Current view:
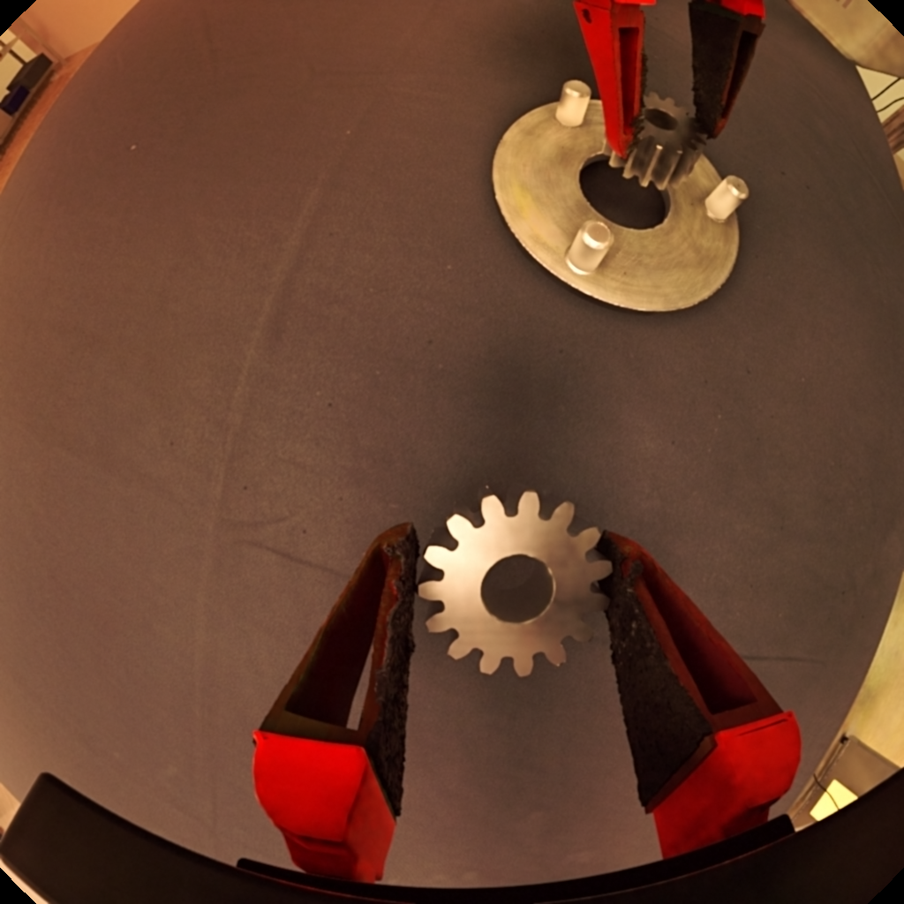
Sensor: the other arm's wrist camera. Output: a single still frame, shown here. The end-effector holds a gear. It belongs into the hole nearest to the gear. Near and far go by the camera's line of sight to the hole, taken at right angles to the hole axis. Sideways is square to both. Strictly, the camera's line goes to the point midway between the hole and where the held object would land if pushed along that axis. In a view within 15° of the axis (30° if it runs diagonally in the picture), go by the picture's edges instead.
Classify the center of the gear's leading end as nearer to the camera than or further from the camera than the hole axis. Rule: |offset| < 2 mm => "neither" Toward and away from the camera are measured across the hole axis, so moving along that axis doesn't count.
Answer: neither
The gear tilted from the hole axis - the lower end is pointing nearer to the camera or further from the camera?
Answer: nearer
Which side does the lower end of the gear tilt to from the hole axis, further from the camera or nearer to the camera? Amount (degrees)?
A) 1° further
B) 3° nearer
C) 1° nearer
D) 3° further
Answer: B
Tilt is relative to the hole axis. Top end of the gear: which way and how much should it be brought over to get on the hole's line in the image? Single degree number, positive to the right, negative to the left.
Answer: 6°
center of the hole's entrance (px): (626, 188)
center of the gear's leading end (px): (646, 157)
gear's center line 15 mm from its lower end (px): (654, 134)
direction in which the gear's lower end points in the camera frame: [0.09, 0.11, 0.99]
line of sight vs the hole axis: 42°
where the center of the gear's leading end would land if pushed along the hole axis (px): (627, 188)
